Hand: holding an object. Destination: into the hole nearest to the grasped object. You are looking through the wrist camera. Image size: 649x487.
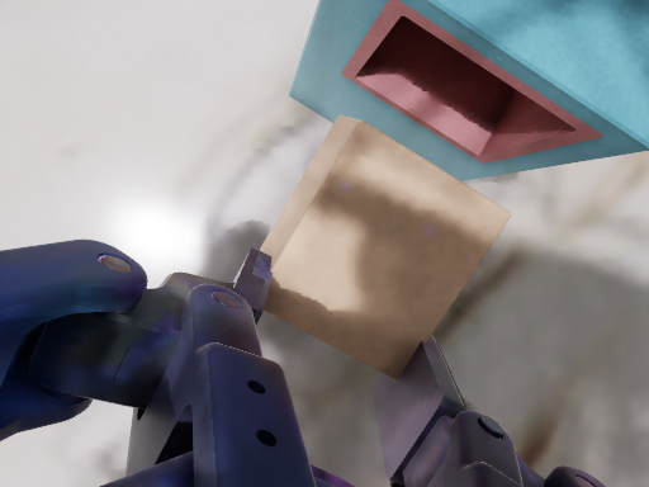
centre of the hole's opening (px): (448, 99)
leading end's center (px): (415, 157)
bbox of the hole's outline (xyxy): [354, 14, 577, 156]
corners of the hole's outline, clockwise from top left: (402, 14), (577, 130), (478, 156), (354, 77)
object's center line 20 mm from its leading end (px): (374, 221)
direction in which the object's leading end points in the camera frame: [0.51, -0.84, -0.18]
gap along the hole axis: 13.8 mm
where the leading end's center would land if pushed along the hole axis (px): (440, 111)
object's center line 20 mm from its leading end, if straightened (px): (377, 223)
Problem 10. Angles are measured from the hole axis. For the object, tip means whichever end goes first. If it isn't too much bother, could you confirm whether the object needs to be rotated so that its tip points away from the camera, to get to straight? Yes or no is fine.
Yes
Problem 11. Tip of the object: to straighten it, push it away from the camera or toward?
Away
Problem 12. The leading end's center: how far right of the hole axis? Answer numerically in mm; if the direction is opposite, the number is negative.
-0.1
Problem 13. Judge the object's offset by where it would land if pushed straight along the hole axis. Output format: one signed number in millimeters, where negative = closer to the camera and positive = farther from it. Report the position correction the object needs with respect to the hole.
-10.5
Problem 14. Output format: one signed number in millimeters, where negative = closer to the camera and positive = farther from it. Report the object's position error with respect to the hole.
10.5
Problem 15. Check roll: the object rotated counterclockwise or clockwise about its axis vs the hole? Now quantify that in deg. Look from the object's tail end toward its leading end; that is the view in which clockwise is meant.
3° clockwise
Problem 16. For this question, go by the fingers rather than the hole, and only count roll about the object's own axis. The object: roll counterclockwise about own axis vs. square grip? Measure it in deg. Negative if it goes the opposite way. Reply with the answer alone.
-3
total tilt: 12°
